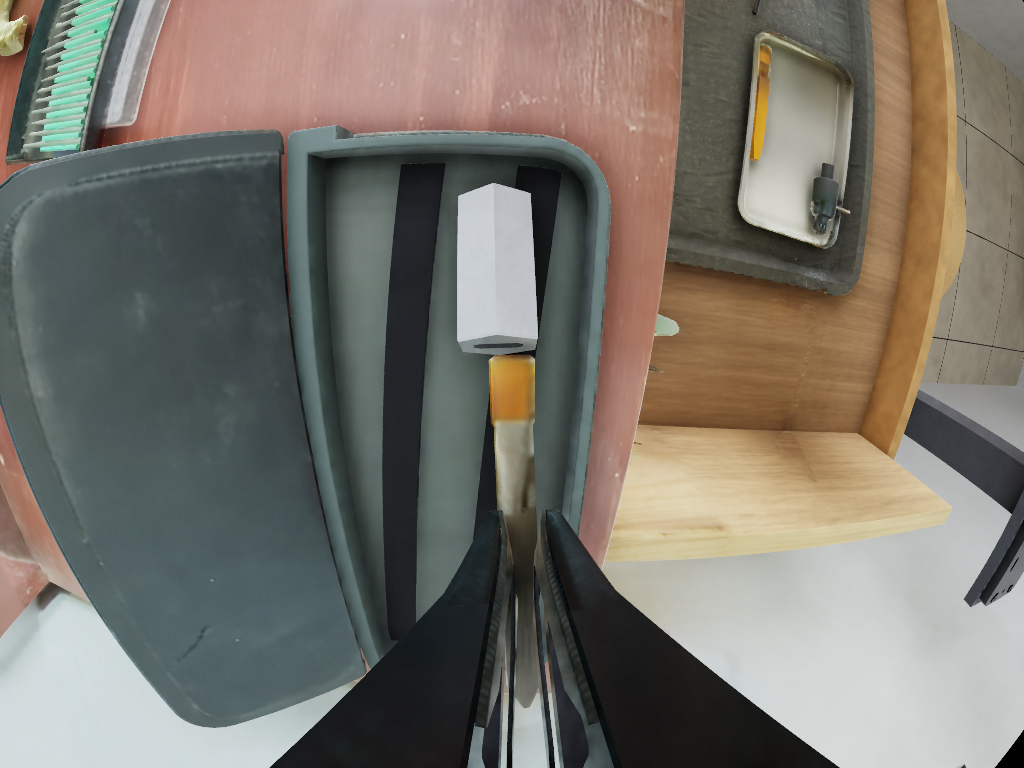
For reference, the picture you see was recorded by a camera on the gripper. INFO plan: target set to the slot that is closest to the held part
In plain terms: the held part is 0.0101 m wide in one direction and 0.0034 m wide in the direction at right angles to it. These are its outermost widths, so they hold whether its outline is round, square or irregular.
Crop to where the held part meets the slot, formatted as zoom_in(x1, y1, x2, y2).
zoom_in(410, 320, 660, 570)
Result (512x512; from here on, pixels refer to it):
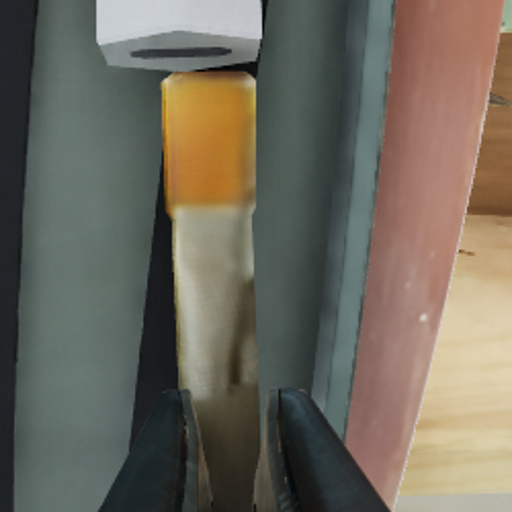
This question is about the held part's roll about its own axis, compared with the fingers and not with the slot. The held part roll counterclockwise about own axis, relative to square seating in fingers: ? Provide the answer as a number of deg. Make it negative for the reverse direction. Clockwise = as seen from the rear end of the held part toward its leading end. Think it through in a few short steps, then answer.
Across its leading end, its midline runs from [162, 73] to [252, 72]
Square in the fingers, that would run from [161, 74] to [255, 71]
So it's rolled about 15° clockwise
So: -15
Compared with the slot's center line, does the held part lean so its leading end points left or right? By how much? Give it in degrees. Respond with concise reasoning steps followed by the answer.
Leading end at [208, 73]
30 mm back along its center line: [219, 351]
If it were straight, that would be at [217, 355]
The difference has a component of 2.1 px right
At about 9.44 px/mm, that's 2.1 / 9.44 = 0.2 mm
Its rear end leans asin(0.2 / 30) = 0° that way
So: 0 deg
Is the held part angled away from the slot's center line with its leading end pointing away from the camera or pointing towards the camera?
Towards
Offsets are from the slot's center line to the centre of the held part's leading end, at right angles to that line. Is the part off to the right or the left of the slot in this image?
The right
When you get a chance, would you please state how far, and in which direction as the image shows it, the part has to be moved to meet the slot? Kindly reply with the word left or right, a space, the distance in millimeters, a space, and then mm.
left 2.9 mm
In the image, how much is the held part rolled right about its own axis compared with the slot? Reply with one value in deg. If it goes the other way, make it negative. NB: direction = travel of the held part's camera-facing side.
15
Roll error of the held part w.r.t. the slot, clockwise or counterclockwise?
Clockwise
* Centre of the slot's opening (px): [180, 53]
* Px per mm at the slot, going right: 9.3
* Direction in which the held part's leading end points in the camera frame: [-0.04, -1.00, 0.05]
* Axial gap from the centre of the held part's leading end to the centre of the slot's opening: 2.2 mm
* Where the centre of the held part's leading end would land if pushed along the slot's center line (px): [207, 53]
